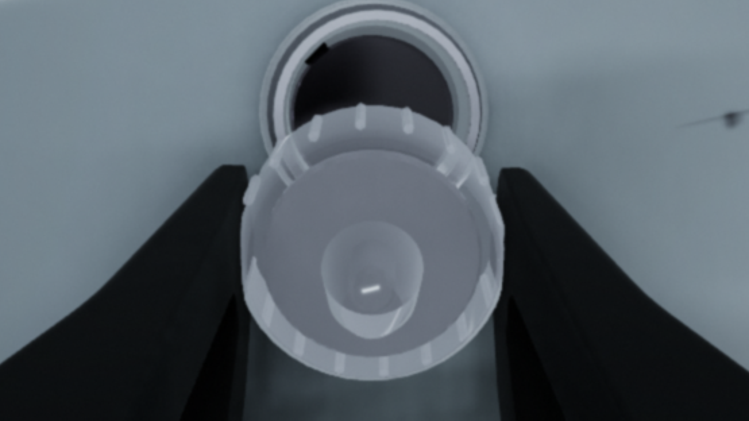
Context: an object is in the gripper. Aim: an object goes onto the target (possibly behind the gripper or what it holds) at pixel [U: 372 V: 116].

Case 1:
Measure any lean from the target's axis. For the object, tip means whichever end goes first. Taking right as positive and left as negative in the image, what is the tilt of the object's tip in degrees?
3°

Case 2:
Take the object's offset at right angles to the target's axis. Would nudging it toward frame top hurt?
No

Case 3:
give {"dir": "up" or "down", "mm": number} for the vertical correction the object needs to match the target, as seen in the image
{"dir": "up", "mm": 13.0}

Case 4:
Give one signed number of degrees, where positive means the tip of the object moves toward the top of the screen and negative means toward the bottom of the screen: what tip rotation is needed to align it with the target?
-11

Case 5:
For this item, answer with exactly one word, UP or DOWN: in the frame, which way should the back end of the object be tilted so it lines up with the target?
UP
